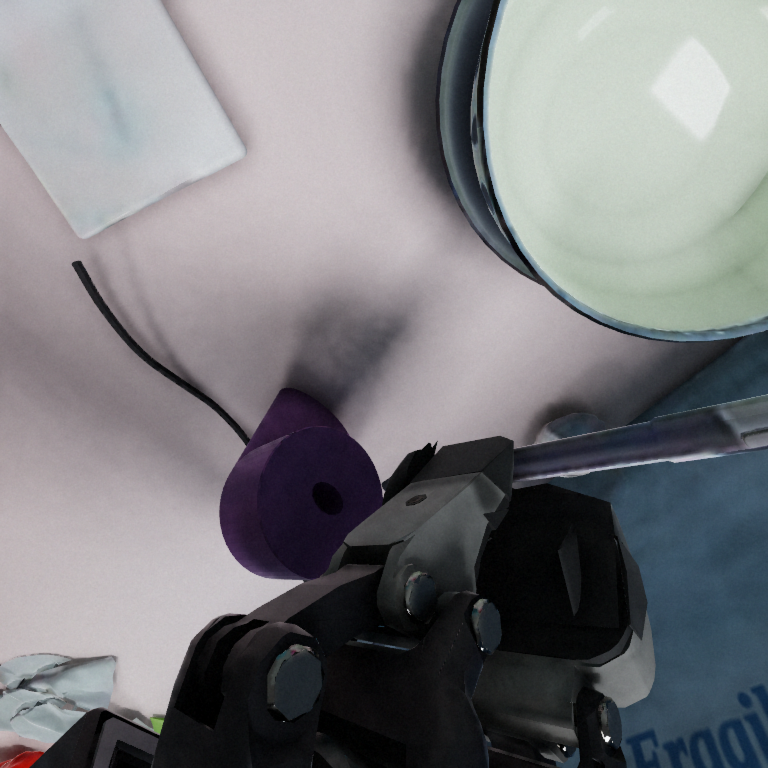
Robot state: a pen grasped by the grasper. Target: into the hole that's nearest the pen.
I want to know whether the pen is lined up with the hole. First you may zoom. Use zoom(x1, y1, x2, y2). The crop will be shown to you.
zoom(290, 430, 410, 550)
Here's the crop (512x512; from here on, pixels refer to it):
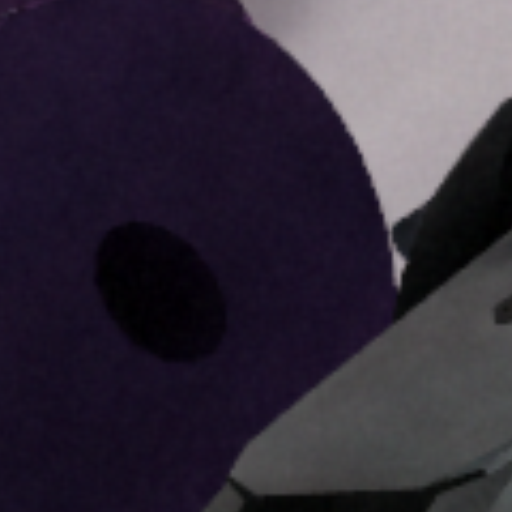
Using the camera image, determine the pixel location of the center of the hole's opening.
[162, 292]
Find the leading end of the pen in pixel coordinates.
[409, 245]
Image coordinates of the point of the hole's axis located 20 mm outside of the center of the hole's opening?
[306, 262]
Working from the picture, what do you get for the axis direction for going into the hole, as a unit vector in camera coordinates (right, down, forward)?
[-0.66, 0.30, 0.69]
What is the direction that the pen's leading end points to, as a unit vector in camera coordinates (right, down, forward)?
[-0.70, 0.28, 0.66]
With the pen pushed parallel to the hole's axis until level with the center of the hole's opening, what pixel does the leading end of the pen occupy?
[246, 277]
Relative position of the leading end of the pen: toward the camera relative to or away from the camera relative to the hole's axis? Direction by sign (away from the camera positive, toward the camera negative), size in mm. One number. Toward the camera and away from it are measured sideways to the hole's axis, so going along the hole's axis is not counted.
9
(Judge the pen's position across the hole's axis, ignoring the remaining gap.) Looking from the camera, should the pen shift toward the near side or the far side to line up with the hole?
Near side
